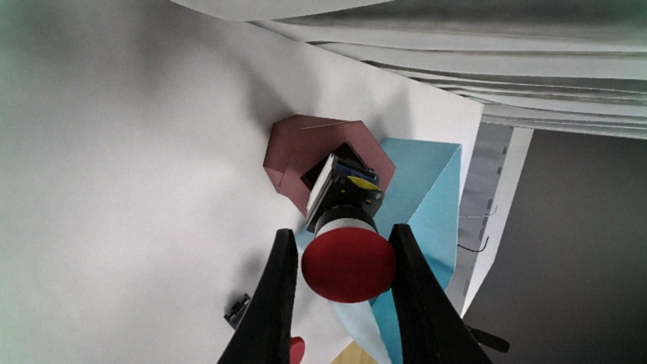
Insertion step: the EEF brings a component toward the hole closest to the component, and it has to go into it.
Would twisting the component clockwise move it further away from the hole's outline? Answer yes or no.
No
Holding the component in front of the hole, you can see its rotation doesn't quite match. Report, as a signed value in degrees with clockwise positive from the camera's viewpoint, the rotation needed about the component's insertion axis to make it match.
+27.0 degrees
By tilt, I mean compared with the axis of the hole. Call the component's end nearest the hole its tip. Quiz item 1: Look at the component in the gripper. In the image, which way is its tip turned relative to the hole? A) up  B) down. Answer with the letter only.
A
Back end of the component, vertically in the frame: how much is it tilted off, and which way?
15.5°, down
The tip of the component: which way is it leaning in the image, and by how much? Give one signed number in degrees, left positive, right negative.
-4.2°
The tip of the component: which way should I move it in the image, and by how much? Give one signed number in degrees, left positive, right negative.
4.2°
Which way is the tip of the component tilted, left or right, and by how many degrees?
Right, 4.2 degrees
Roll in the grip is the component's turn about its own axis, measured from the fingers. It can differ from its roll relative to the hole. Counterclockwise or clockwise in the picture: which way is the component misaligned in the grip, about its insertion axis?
clockwise
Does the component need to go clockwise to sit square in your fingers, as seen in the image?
No
